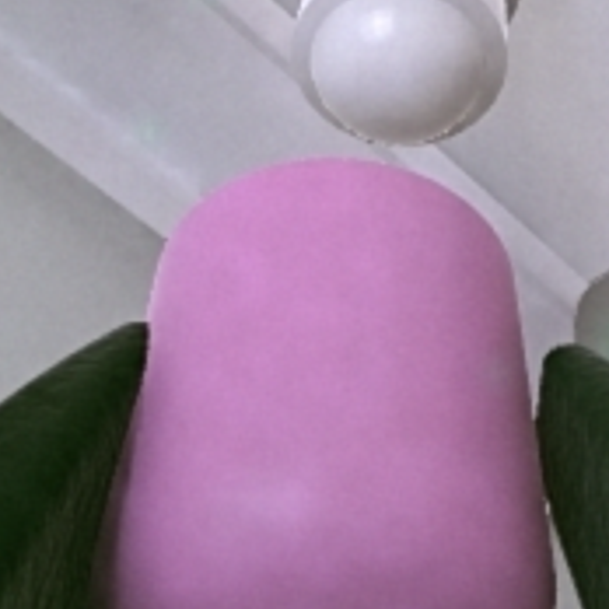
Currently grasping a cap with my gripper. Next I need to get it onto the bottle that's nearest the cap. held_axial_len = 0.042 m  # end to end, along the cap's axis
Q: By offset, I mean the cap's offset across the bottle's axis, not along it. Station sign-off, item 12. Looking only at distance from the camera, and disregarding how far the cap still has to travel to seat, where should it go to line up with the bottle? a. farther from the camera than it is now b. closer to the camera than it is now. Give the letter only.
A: a

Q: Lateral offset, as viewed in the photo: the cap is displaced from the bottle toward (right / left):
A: Left

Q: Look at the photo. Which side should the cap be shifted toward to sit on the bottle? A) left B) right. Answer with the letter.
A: B

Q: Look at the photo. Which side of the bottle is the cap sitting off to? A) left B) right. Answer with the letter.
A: A

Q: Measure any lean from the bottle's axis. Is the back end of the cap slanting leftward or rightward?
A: It slants rightward.

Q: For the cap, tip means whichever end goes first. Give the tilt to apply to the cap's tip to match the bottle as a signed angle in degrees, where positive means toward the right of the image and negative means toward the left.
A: +4.5°

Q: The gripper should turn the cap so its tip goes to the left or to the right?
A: So the tip goes to the right.
